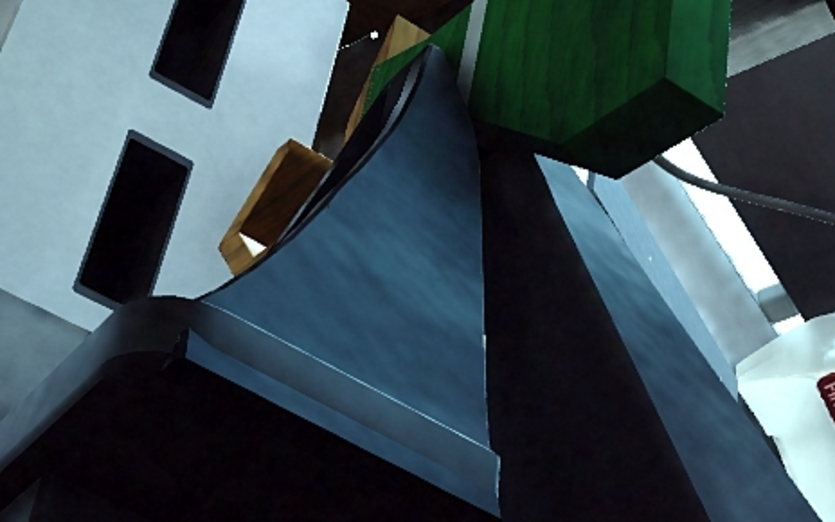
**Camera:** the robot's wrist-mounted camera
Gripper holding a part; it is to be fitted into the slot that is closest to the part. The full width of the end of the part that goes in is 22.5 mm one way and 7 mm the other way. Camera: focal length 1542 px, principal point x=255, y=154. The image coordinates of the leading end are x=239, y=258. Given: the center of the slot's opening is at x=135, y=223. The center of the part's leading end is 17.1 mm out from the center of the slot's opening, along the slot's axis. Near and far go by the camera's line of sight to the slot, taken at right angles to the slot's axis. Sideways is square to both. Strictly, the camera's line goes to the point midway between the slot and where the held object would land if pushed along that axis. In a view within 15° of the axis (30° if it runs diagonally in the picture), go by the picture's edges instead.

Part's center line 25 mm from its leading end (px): x=343, y=182
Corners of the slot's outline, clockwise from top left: x=130, y=137, x=188, y=168, x=141, y=314, x=78, y=283
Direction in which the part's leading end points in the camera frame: [-0.51, 0.42, 0.75]
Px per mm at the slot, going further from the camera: 5.8
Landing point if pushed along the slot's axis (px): x=181, y=303

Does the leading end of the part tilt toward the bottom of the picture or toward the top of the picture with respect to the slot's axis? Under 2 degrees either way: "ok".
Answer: ok

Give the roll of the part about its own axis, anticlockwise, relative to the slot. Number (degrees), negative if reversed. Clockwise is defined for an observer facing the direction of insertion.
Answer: 0

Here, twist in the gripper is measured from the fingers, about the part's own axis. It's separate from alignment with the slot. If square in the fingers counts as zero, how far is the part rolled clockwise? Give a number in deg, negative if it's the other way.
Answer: -1

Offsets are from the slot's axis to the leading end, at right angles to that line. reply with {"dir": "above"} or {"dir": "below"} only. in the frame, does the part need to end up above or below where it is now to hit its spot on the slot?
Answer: {"dir": "above"}

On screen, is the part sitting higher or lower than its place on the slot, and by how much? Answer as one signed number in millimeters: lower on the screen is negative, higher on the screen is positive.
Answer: -12.8 mm

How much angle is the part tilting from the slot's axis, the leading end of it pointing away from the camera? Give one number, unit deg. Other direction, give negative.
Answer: -1

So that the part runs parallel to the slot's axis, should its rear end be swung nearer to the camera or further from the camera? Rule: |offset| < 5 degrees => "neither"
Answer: neither
